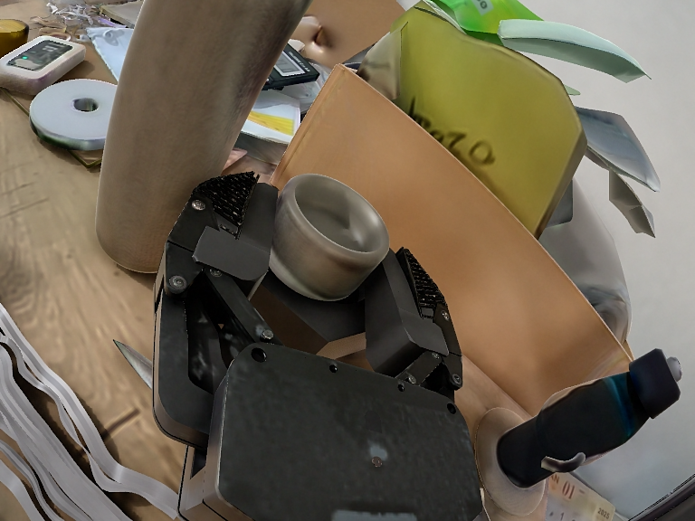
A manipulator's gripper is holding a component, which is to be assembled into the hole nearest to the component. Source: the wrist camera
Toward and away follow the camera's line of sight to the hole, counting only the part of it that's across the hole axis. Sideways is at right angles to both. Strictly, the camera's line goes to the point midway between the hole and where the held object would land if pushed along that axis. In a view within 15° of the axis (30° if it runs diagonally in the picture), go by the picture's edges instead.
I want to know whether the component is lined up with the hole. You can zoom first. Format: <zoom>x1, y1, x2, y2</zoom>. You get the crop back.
<zoom>210, 140, 440, 370</zoom>
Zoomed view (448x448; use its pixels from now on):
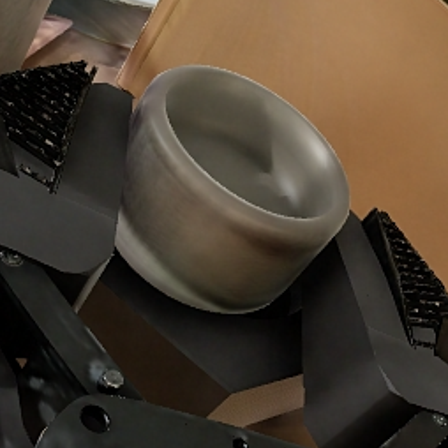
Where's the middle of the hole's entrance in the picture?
[229, 231]
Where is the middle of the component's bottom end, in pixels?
[192, 229]
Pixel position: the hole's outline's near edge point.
[187, 289]
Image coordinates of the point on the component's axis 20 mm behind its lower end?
[226, 182]
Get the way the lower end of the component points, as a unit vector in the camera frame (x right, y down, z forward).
[-0.52, 0.63, 0.57]
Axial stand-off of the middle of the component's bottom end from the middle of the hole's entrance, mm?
0.8 mm
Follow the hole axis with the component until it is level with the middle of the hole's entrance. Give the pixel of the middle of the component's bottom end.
[191, 231]
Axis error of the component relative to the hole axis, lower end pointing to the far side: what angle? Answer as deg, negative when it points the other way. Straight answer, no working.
0
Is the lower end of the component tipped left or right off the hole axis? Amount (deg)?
0 degrees
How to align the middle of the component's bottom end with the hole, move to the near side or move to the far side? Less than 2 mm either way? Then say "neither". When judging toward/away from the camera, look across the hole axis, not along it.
far side
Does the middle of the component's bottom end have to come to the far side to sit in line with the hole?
yes
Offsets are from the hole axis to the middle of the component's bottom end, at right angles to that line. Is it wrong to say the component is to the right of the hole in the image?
Yes
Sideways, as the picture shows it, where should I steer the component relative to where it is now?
Further right
